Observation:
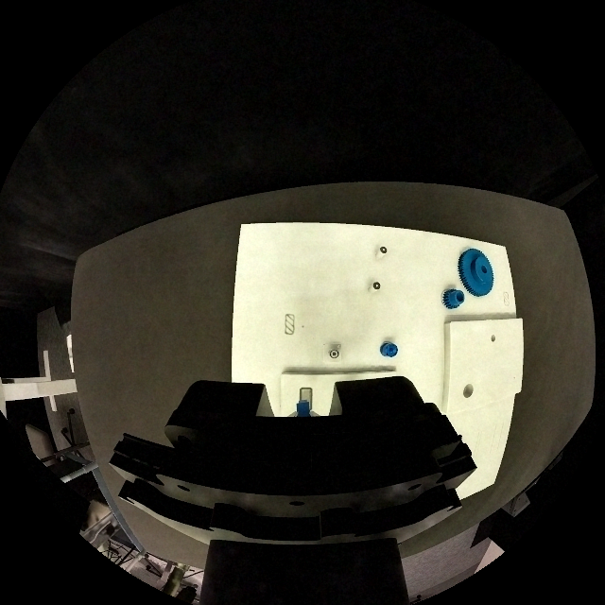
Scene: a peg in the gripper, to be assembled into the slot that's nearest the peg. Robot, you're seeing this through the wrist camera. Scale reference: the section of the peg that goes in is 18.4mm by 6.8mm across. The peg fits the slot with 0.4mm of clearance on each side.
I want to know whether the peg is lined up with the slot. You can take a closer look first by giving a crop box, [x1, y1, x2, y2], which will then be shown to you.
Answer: [250, 340, 350, 440]
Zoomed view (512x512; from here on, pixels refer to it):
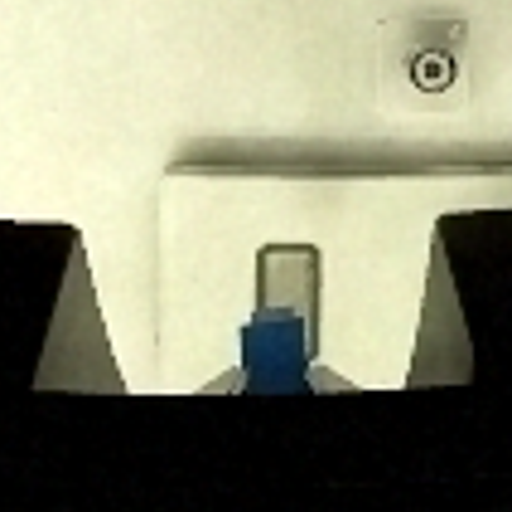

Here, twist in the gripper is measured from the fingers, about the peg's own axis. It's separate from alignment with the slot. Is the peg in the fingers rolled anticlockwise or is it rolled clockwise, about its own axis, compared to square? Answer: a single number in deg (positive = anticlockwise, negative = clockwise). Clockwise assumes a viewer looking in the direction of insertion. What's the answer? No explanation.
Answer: 6

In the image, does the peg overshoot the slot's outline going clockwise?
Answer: No.

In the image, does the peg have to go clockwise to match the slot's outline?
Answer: Yes.
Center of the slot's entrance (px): (288, 304)
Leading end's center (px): (278, 361)
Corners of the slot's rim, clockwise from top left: (268, 254), (309, 254), (307, 353), (267, 353)
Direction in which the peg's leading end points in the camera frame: [-0.01, 0.10, 0.99]

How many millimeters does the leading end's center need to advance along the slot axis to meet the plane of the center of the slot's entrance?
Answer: Unclear at this size: probably 17 to 40 mm. A closer look would help.
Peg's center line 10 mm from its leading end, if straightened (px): (278, 381)
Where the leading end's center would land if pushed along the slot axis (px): (279, 303)
